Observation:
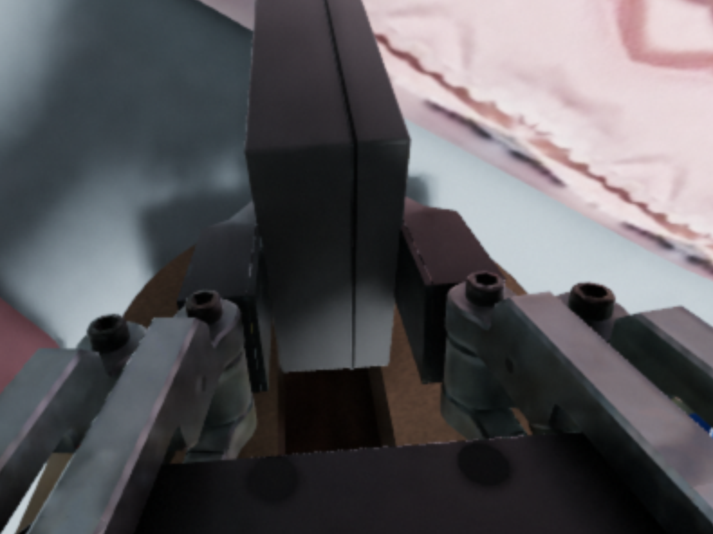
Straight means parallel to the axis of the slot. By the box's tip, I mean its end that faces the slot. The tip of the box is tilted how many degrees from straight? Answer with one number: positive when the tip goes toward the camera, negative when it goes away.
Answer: -5°
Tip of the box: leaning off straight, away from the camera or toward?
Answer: Away
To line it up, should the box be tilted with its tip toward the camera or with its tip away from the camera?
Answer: Tilt it 5° with its tip toward the camera.
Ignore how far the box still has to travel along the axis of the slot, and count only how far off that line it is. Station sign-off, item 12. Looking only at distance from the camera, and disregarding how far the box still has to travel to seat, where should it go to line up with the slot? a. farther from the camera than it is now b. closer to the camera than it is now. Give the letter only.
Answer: b
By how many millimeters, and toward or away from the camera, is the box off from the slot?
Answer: 22.2 mm away from the camera.
